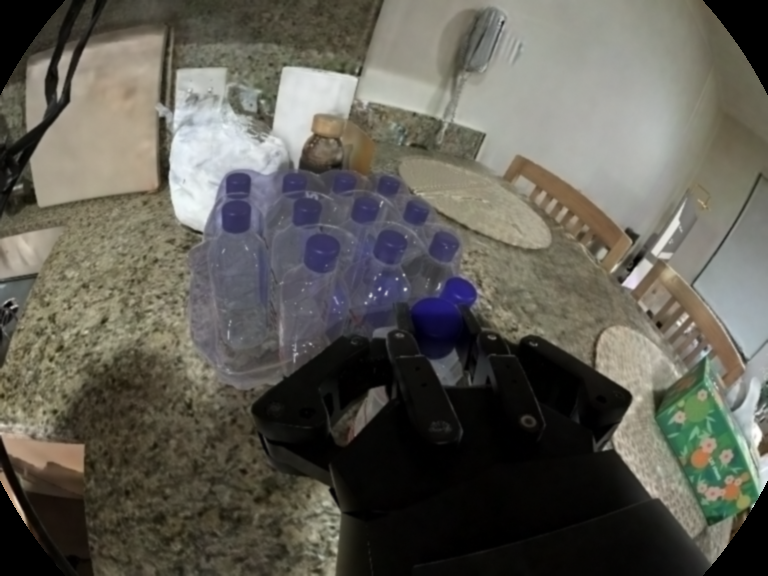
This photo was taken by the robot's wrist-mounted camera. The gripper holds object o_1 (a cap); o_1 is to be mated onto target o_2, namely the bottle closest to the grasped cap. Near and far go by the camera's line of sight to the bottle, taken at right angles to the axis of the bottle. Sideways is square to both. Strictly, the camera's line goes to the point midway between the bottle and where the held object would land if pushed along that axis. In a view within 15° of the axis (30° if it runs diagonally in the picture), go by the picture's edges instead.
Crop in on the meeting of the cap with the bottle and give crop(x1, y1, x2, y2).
crop(340, 280, 480, 420)
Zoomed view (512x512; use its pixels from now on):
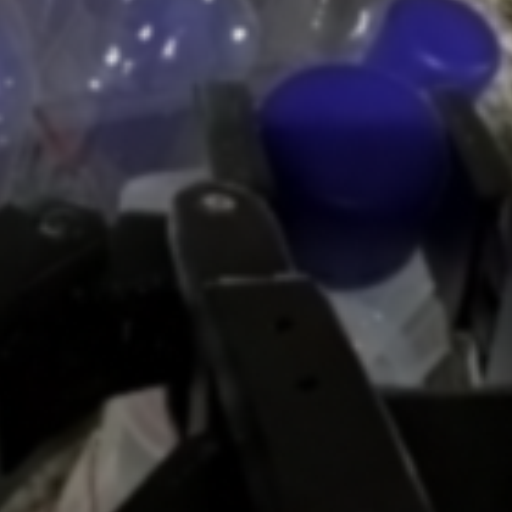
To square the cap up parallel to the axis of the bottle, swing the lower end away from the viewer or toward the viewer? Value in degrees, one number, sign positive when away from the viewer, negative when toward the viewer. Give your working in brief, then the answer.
Lower end at [330, 212]
20 mm back along its center line: [354, 129]
If it were straight, that would be at [384, 127]
The difference has a component of 15.5 px toward the viewer
At about 4.61 px/mm, that's 15.5 / 4.61 = 3.4 mm
Its rear end leans asin(3.4 / 20) = 10° that way, so its lower end points away from the viewer
So: -10
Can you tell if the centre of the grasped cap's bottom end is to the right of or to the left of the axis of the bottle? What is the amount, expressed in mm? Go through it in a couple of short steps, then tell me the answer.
Lower end at [330, 212], bottle at [388, 316]
Gap along the axis ≈ 17.5 mm
Pushed straight on, it lands at [290, 275]
Its miss has a component of 103.6 px to the left
Scale that way ≈ 5.95 px/mm
Offset = 103.6 / 5.95 = 17.4 mm
So: 17.4 mm left
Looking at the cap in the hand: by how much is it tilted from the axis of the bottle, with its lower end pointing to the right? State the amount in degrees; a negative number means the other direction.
9
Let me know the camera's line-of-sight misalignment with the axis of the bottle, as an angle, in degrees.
42
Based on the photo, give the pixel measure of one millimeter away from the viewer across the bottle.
4.4
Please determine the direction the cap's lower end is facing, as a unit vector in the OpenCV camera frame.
[-0.05, 0.71, 0.71]
